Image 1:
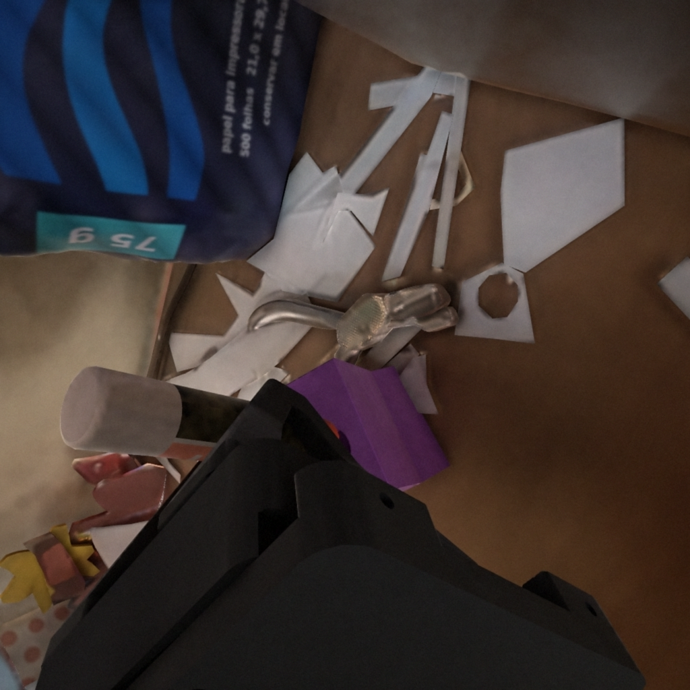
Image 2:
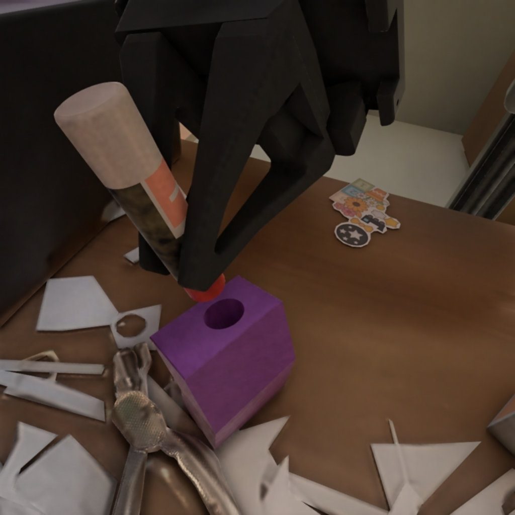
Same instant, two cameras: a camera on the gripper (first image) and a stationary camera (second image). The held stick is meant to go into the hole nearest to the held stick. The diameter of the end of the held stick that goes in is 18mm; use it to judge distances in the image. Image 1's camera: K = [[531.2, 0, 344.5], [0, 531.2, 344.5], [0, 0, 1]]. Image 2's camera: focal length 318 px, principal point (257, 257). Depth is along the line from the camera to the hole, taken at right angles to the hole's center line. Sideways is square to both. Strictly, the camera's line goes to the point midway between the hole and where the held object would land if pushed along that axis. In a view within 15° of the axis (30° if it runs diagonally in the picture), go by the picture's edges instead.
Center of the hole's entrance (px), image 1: (326, 452)
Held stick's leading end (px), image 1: (321, 444)
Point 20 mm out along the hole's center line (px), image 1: (300, 452)
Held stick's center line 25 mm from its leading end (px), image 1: (267, 435)
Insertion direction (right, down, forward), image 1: [0.39, 0.17, 0.91]
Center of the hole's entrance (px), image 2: (223, 313)
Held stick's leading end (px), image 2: (207, 286)
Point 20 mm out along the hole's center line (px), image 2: (210, 278)
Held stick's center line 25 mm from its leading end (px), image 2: (184, 249)
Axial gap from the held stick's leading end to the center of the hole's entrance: 13.9 mm
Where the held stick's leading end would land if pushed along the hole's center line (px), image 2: (216, 309)
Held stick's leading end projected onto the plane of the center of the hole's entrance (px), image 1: (337, 444)

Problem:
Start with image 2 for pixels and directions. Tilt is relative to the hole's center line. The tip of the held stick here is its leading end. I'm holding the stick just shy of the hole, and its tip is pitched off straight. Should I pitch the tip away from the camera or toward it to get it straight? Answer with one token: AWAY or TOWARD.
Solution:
TOWARD

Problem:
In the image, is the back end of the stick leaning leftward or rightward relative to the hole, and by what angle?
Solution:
Leftward, 7°

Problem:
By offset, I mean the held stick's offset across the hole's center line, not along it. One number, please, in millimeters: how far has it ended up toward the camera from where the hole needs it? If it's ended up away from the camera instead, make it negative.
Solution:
-4.6 mm

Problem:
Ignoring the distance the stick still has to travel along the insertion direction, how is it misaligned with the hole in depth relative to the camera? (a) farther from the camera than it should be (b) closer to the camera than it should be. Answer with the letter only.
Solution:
a

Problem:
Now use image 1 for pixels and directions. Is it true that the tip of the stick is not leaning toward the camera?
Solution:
No

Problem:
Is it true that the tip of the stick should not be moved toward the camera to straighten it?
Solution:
Yes
